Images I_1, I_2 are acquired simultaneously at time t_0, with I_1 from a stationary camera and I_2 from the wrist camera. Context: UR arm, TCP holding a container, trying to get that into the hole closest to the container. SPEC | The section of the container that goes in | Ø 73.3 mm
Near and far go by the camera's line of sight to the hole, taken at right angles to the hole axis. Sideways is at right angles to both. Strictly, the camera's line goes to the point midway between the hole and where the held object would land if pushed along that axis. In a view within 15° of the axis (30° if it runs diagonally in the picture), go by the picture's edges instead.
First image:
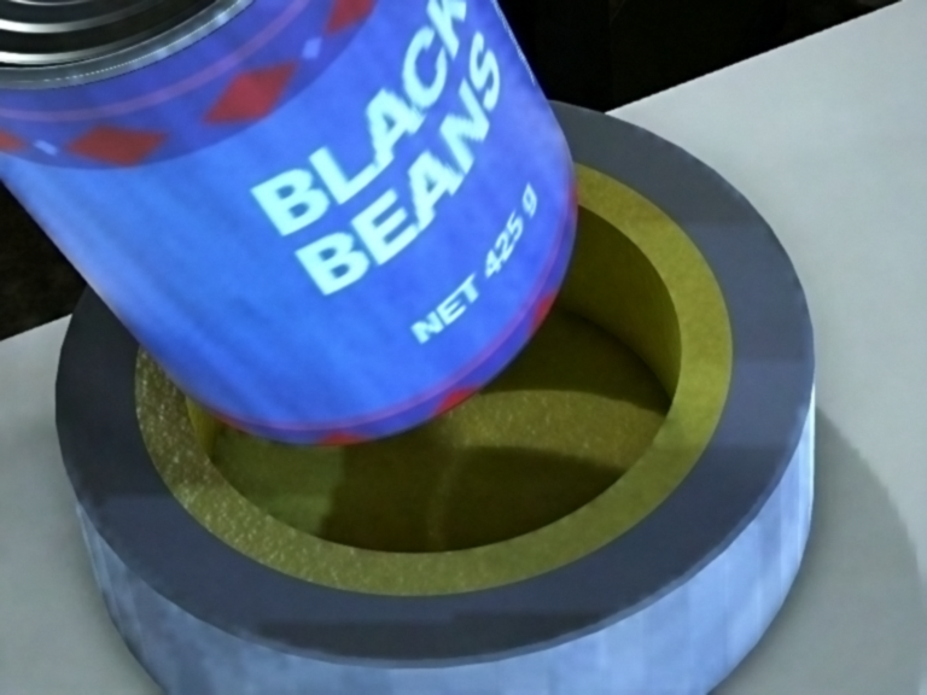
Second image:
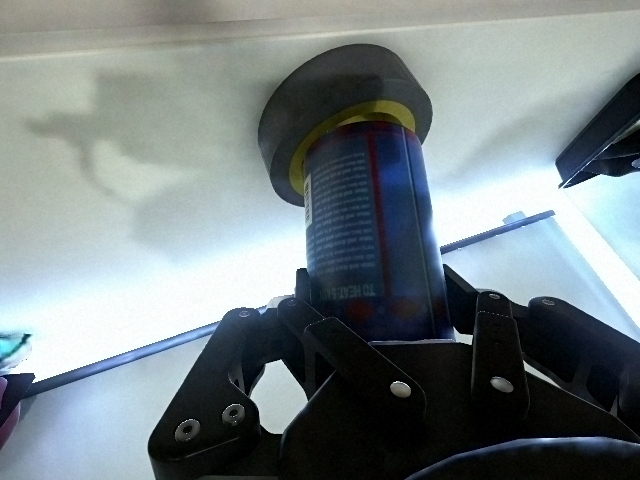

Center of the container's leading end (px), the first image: (354, 235)
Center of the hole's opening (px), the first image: (432, 355)
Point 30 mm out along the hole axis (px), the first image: (415, 224)
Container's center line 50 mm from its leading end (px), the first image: (248, 77)
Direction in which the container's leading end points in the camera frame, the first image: [0.27, 0.42, 0.86]
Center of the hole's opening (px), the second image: (352, 159)
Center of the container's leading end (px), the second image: (360, 159)
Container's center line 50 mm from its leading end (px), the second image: (368, 233)
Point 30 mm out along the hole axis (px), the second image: (369, 192)
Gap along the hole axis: 15 mm
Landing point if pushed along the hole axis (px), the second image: (352, 143)
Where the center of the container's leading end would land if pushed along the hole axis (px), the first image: (363, 298)
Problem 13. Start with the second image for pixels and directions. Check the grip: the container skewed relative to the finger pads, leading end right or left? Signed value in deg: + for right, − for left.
-1
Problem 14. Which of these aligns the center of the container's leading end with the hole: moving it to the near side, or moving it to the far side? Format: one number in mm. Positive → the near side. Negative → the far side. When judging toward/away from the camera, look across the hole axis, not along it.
-16
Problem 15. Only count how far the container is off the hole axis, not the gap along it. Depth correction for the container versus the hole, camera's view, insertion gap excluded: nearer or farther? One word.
farther
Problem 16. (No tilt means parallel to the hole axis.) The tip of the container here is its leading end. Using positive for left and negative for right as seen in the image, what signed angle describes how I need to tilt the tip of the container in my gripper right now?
19°
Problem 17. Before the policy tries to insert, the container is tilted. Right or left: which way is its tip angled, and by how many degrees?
Right, 19 degrees
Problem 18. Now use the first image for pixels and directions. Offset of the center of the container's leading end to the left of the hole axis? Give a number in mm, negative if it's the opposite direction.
10
